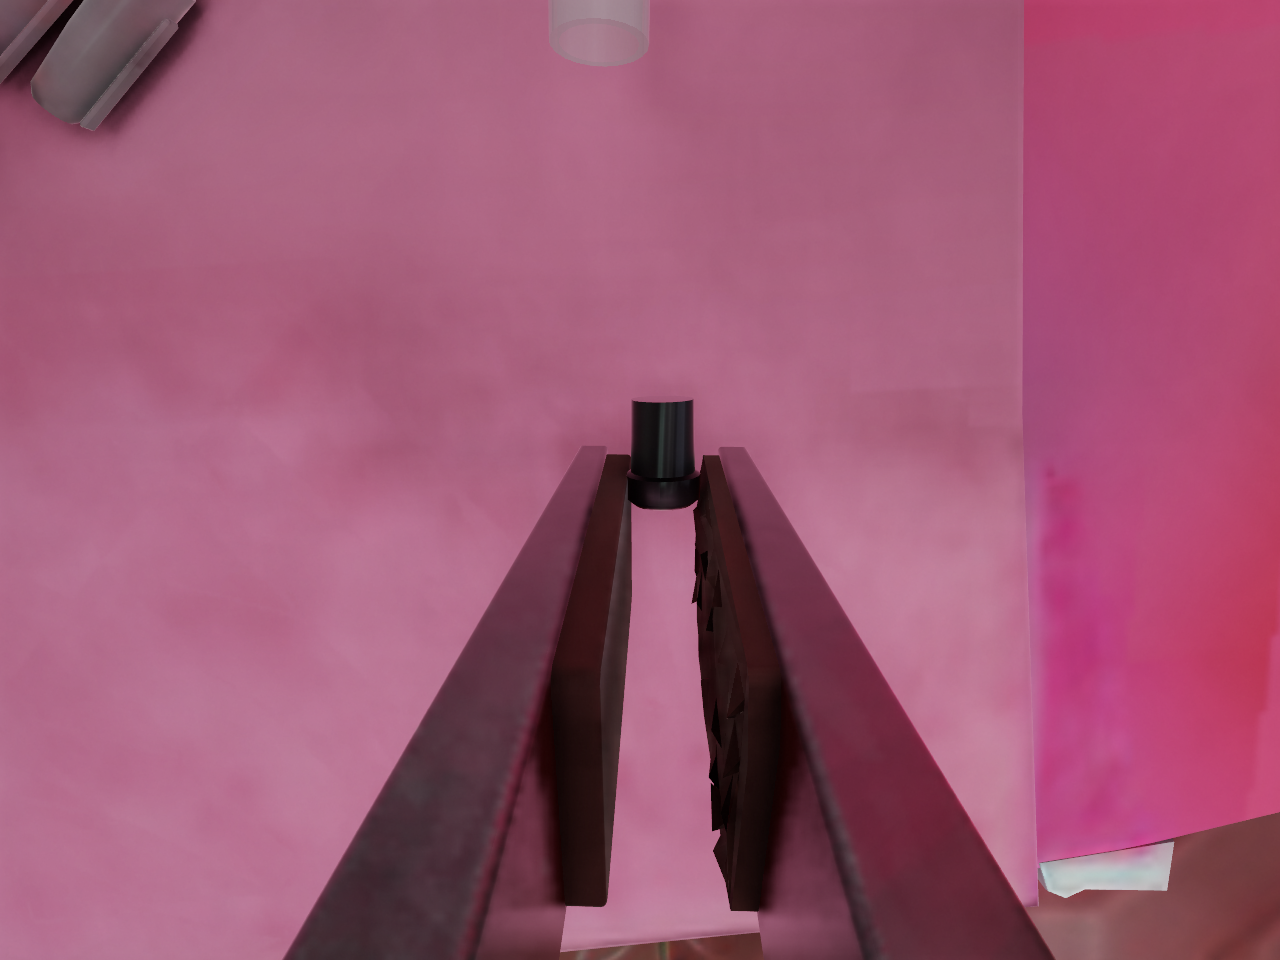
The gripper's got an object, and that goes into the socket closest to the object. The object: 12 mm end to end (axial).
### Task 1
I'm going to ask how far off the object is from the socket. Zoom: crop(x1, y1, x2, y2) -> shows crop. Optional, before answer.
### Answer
crop(300, 0, 1010, 710)
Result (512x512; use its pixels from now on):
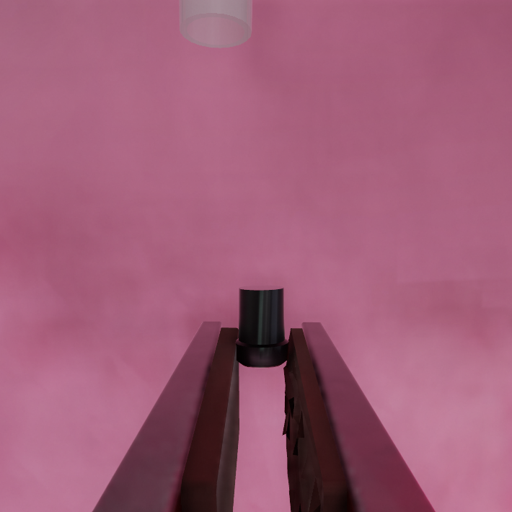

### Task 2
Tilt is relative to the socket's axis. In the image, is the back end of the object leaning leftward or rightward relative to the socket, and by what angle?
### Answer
Rightward, 2.0°

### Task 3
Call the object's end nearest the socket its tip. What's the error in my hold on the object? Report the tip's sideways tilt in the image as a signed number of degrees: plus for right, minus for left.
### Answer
-2.0°

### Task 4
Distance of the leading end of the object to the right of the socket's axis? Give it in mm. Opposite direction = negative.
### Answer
7.1

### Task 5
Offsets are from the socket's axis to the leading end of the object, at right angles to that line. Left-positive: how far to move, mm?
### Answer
7.1 mm

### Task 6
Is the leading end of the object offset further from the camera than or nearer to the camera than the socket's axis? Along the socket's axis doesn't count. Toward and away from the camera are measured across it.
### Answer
Further

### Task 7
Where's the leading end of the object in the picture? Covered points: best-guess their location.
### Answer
[261, 287]

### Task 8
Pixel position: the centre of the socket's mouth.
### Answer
[215, 31]

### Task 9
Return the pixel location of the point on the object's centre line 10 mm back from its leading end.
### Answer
[261, 350]

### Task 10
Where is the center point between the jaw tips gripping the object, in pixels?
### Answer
[260, 381]

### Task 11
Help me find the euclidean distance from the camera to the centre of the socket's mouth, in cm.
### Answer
7.1 cm

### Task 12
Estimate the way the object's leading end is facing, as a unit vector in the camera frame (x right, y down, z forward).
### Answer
[-0.02, -0.97, -0.24]

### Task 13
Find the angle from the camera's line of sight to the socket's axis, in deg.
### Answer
67.0

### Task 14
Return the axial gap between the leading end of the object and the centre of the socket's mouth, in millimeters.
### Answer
33.9

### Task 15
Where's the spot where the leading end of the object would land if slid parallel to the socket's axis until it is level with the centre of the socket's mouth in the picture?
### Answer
[267, 39]

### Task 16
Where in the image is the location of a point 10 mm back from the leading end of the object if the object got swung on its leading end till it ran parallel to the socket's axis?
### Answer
[259, 350]

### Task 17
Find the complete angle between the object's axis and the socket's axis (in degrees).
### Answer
2.2
